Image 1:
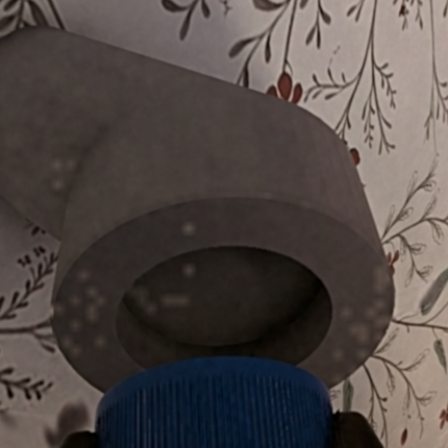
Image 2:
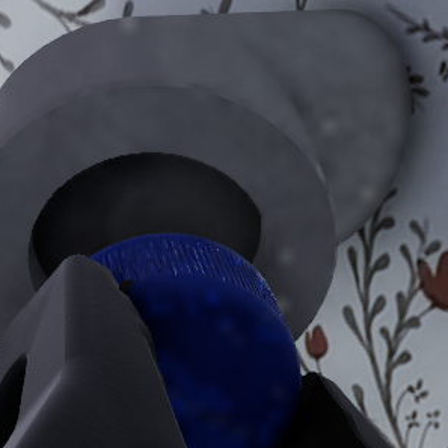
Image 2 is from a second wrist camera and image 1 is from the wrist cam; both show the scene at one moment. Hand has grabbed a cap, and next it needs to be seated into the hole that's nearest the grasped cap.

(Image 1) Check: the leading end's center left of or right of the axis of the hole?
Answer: left
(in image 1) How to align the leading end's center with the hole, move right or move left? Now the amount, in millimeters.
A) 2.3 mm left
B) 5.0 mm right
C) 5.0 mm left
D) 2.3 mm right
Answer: D
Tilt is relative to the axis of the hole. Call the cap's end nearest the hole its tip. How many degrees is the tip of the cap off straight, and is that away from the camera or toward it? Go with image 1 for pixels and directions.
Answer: 9.8°, toward the camera
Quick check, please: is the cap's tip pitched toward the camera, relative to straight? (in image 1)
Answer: Yes
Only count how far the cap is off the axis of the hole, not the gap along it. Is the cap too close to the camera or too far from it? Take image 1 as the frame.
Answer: Too close
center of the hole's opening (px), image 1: (224, 322)
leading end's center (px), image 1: (213, 410)
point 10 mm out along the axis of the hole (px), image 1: (229, 384)
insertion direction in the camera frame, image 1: [-0.05, -0.53, 0.85]
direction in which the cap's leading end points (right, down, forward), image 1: [-0.06, -0.66, 0.75]
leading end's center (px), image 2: (160, 346)
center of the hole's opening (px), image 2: (149, 261)
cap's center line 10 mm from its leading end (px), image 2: (173, 389)
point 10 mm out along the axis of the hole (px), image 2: (152, 304)
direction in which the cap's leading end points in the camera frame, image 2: [-0.15, -0.40, 0.90]
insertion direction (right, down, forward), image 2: [-0.06, -0.53, 0.85]
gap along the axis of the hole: 14.8 mm
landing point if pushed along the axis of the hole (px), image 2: (155, 279)
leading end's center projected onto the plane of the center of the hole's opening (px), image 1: (208, 314)
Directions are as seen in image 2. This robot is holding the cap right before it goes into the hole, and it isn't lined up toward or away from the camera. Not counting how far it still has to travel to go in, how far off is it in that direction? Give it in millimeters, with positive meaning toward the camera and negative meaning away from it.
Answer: -3.1 mm
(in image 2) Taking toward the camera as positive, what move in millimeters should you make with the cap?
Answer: 3.1 mm
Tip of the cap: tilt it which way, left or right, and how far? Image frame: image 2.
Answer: 6.0° to the right
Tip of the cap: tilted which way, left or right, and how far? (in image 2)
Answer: 6.0° to the left
